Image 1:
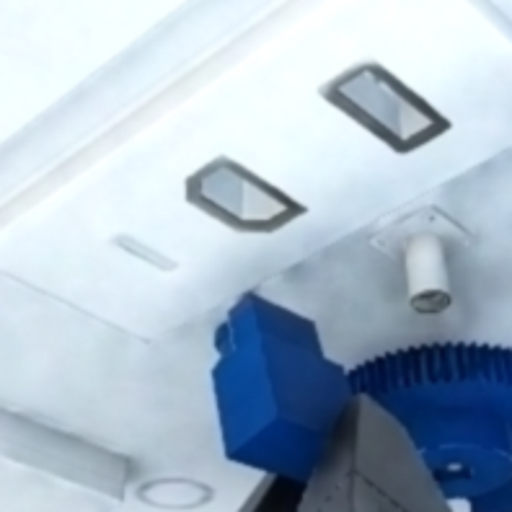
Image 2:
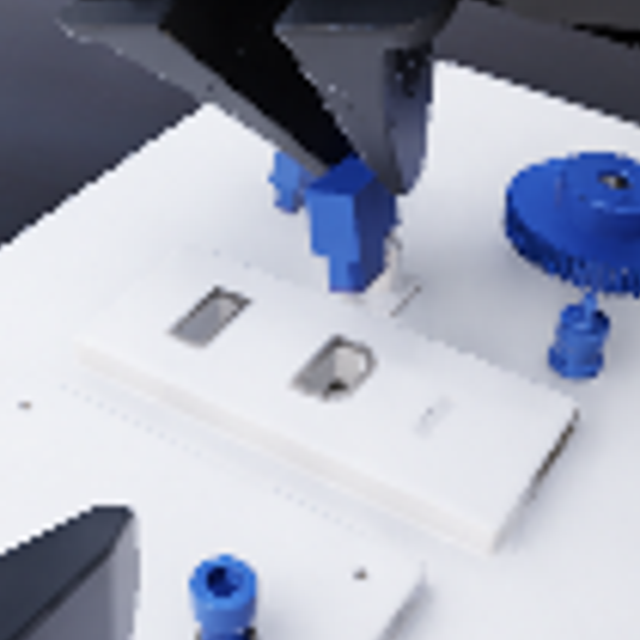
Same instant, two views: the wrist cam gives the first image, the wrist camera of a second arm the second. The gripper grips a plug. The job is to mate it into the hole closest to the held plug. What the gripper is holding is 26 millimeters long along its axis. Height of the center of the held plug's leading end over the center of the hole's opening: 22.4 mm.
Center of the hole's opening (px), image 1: (239, 199)
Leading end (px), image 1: (268, 320)
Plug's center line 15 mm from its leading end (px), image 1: (284, 391)
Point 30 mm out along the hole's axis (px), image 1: (234, 340)
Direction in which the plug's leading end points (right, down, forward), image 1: [-0.21, -0.58, 0.78]
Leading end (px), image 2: (361, 278)
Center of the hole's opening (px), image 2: (337, 370)
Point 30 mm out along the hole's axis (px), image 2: (344, 269)
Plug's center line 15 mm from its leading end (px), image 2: (354, 220)
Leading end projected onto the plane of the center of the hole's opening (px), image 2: (355, 351)
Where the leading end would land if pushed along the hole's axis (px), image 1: (269, 219)
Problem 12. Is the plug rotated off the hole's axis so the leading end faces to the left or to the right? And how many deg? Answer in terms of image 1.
11.1 degrees left
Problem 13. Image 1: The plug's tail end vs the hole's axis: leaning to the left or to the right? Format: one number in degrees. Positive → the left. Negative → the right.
-11.1
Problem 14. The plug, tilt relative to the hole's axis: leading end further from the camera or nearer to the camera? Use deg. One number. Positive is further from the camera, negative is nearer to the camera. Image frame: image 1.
7.2
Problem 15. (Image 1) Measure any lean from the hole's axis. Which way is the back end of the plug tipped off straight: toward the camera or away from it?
The back end is tipped toward the camera.
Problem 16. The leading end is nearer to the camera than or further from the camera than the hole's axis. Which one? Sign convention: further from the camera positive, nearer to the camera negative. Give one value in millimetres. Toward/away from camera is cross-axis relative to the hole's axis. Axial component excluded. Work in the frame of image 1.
6.1
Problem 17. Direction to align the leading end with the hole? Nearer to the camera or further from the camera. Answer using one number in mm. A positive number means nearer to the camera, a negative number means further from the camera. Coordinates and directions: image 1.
6.1
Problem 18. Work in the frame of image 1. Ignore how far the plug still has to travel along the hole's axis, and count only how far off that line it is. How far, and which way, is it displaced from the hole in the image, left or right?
5.9 mm right
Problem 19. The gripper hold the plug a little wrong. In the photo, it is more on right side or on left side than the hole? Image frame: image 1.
Right side
